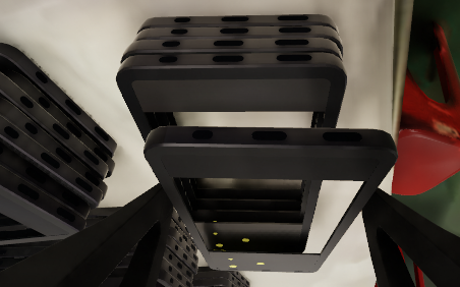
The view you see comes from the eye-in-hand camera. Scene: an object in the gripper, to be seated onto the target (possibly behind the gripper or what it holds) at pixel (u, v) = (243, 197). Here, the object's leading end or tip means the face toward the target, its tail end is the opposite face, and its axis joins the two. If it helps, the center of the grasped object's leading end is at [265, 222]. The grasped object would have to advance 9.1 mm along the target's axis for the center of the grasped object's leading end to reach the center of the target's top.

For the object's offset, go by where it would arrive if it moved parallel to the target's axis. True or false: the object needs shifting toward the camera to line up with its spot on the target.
True

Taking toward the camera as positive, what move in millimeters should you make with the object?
8.7 mm

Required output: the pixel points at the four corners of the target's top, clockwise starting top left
[105, 66], [353, 63], [304, 254], [197, 252]

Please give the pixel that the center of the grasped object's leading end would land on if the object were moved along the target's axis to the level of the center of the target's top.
[265, 205]

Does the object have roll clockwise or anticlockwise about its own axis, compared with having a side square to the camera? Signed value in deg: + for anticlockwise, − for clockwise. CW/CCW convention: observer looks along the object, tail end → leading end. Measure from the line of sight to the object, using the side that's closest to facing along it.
-0.7

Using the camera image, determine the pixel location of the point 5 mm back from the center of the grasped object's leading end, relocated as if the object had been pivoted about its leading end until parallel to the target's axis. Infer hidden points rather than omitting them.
[264, 232]

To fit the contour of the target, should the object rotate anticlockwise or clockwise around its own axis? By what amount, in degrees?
1.4 degrees anticlockwise

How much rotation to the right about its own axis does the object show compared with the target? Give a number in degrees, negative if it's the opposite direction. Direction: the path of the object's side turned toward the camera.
1.4

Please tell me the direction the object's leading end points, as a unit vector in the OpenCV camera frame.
[0.03, -0.80, 0.60]

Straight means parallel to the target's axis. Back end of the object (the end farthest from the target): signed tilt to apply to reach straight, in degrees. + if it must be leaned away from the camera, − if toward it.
-4.9°

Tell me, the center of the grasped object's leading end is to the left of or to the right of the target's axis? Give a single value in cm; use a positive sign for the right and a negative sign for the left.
1.13

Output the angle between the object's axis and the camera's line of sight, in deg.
70.9
